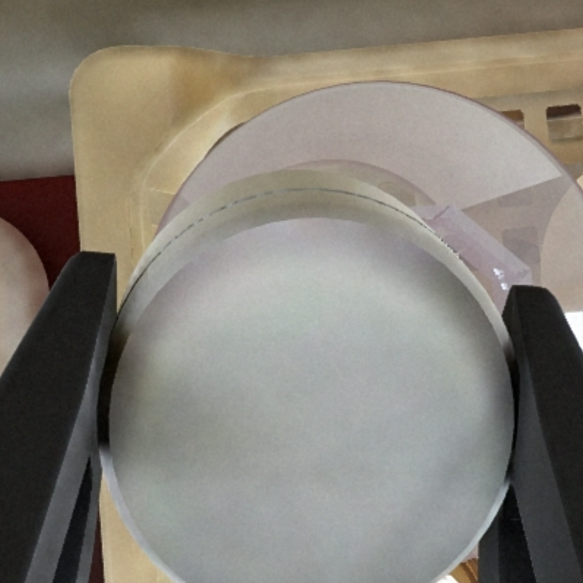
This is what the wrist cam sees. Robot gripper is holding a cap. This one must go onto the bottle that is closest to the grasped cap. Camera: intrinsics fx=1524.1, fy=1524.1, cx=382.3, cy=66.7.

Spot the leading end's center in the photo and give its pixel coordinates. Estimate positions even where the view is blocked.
(296, 350)
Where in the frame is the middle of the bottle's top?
(414, 332)
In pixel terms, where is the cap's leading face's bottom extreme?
(294, 532)
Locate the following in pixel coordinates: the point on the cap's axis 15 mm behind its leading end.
(304, 385)
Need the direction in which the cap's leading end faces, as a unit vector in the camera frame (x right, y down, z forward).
[-0.10, 0.00, 1.00]
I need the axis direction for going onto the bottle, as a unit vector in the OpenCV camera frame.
[-0.06, 0.17, 0.98]
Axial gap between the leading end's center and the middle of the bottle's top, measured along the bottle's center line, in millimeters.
Unclear when looking along the axis: about 15 to 31 mm. A side view would settle it.
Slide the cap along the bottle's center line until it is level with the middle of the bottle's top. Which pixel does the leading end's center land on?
(295, 348)
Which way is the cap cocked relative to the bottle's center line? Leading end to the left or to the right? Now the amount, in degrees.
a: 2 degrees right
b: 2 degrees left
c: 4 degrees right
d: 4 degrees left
b
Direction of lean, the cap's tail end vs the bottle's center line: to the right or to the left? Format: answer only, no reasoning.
right
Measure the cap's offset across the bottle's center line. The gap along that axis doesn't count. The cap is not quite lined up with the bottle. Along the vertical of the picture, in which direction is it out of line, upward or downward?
Downward
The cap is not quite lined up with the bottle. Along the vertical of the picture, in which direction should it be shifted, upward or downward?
Upward
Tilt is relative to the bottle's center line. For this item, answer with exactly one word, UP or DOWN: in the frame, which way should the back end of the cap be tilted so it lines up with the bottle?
UP
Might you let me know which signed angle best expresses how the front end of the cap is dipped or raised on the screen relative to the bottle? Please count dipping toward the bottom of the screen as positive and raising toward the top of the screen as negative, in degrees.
-10°
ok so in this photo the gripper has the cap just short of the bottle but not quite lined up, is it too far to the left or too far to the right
too far to the left
